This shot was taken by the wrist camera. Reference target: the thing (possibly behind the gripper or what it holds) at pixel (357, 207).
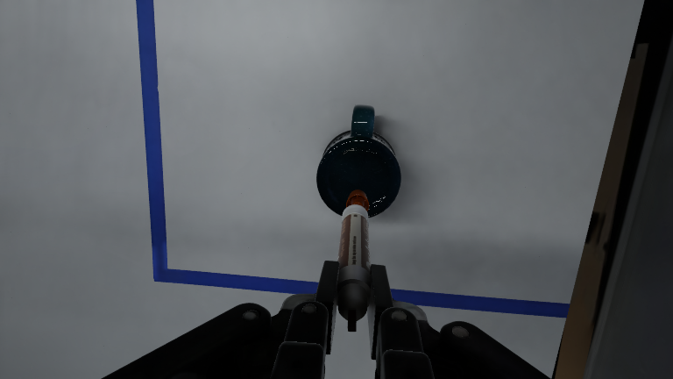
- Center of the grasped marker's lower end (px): [355, 216]
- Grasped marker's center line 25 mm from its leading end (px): [354, 231]
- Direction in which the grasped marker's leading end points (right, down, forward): [0.06, -0.29, 0.95]
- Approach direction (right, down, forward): [0.06, -0.23, 0.97]
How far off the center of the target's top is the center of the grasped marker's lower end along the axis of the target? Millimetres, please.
Can't tell exactly at this size: about 11 to 37 mm. A closer look would settle it.
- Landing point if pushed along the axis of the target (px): [355, 207]
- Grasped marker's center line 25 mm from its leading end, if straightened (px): [354, 228]
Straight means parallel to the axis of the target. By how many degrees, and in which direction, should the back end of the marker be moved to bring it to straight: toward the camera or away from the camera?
4°, toward the camera
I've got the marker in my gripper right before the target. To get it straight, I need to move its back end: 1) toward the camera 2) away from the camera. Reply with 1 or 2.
1
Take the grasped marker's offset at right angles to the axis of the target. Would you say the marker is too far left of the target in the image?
Yes
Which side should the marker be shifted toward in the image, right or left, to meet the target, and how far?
Right, 1.6 mm
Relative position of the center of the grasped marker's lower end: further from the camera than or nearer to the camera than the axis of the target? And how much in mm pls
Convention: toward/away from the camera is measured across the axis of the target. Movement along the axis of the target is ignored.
Nearer, 0.4 mm
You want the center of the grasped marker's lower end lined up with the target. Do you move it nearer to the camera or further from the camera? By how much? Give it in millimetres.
Further, 0.4 mm
